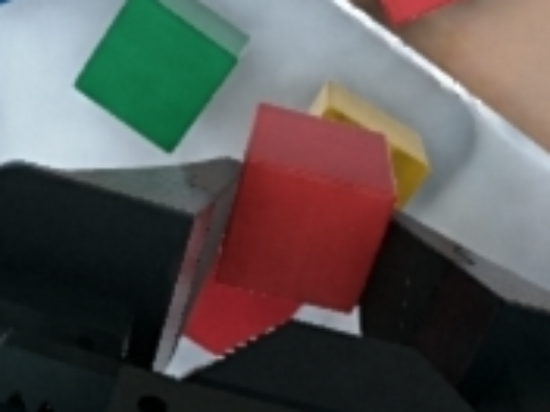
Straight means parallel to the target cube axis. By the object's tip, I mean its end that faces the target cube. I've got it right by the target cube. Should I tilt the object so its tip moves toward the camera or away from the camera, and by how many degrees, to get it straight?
Tip away from the camera, 7°
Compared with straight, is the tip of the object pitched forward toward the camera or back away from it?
The tip is pitched forward toward the camera.
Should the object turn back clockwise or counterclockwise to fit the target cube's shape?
clockwise
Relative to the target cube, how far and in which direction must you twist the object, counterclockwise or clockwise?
Twist it 16° clockwise.
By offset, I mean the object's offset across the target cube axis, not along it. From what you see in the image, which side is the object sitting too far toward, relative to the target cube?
The left
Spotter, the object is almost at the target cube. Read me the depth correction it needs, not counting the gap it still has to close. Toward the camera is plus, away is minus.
-6.7 mm
